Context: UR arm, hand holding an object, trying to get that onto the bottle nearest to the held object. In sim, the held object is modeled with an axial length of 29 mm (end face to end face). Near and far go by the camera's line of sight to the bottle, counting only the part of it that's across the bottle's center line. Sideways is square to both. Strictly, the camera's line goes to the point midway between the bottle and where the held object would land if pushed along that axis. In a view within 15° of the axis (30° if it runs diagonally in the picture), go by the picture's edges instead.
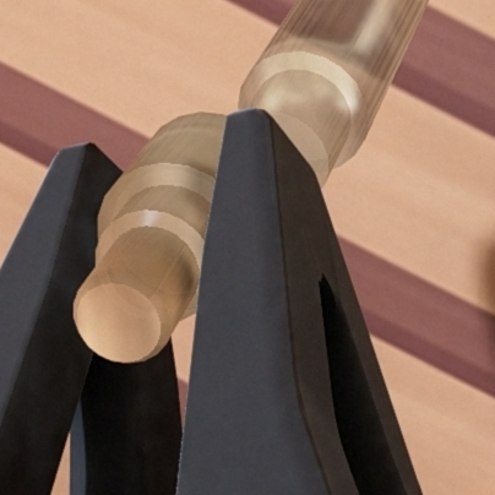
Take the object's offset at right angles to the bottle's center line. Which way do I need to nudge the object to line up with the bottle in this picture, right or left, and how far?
Right, 4 mm

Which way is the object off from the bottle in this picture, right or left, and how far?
Left, 4 mm

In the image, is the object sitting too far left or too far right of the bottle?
Left

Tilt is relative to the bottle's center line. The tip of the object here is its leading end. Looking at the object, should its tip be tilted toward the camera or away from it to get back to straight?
toward

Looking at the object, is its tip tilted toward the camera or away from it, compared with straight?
away
